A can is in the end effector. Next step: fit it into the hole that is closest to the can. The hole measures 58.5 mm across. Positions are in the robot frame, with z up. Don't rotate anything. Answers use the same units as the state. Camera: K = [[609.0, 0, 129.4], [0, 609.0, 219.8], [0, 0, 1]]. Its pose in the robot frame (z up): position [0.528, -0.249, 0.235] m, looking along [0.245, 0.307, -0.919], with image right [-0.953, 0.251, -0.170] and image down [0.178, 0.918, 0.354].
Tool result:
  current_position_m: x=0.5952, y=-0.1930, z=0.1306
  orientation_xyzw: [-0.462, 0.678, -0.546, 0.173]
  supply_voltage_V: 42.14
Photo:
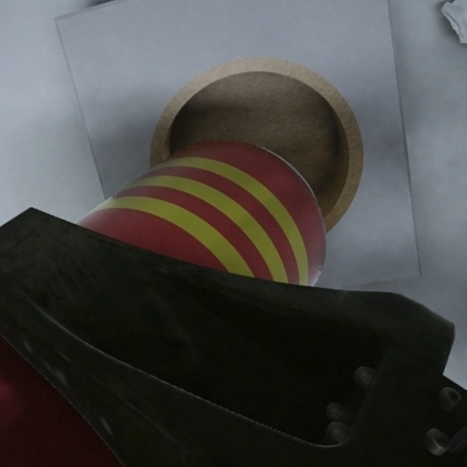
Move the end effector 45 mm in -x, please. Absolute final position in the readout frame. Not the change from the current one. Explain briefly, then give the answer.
Now at x=0.5952, y=-0.1930, z=0.1306
Move by x=-0.0450, y=0.0000, z=0.0000
x: 0.5952 - 0.0450 = 0.5502
y: -0.1930 + 0.0000 = -0.1930
z: 0.1306 + 0.0000 = 0.1306
Answer: x=0.5502, y=-0.1930, z=0.1306

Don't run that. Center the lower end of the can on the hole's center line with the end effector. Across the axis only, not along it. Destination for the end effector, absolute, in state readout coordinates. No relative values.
x=0.5899, y=-0.2053, z=0.1306

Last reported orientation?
[-0.462, 0.678, -0.546, 0.173]
